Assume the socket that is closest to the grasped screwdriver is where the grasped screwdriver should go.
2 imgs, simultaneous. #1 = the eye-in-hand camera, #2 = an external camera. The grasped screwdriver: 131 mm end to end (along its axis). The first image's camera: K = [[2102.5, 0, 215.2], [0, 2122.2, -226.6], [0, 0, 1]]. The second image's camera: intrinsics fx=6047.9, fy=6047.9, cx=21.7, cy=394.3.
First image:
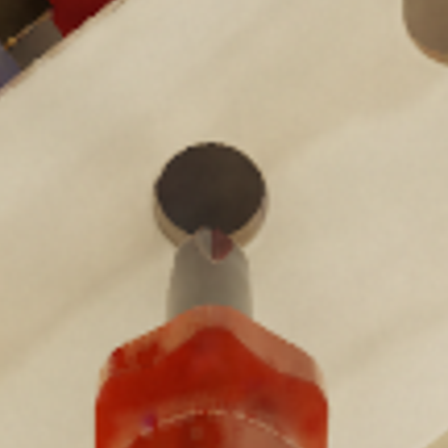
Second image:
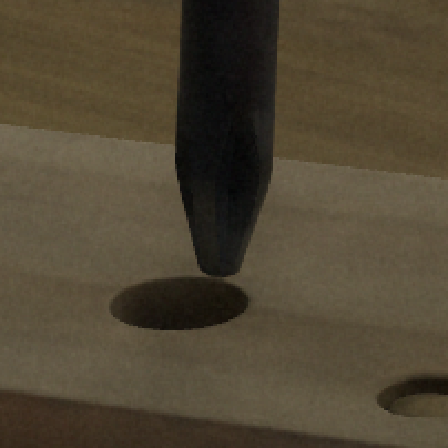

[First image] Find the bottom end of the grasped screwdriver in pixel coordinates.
(208, 242)
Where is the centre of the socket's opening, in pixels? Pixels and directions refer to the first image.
(210, 200)
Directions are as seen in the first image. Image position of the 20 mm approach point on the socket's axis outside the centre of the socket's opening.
(211, 241)
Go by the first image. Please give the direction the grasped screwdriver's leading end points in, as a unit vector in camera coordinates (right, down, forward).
[-0.01, -0.13, 0.99]
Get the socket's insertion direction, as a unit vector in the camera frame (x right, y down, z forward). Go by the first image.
[-0.01, -0.04, 1.00]
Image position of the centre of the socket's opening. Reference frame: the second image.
(178, 302)
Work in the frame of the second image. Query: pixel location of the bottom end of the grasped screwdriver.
(219, 272)
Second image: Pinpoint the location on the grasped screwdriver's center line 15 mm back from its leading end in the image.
(224, 138)
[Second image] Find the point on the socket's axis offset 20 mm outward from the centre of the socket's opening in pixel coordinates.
(170, 126)
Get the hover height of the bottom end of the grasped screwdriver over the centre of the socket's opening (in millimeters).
2
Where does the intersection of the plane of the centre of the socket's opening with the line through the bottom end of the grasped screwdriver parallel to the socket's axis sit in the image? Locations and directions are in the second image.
(220, 293)
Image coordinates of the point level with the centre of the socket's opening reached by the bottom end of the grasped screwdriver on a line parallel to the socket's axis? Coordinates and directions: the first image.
(208, 237)
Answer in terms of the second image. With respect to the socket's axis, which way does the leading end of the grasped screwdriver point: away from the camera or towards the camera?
Towards
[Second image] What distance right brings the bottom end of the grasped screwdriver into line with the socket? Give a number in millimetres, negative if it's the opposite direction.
-4
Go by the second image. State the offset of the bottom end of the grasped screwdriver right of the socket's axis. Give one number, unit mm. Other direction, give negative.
4
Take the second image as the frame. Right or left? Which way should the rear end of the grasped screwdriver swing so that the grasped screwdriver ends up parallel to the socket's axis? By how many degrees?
5° left
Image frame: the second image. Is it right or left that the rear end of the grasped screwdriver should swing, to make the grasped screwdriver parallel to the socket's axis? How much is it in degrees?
5° left
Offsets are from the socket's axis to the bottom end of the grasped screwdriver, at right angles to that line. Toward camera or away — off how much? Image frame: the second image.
2 mm away from the camera.
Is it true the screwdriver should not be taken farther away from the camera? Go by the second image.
Yes
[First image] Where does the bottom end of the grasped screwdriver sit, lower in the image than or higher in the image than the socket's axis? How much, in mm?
5 mm lower
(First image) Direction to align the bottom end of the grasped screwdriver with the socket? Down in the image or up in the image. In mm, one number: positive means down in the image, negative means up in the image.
-5
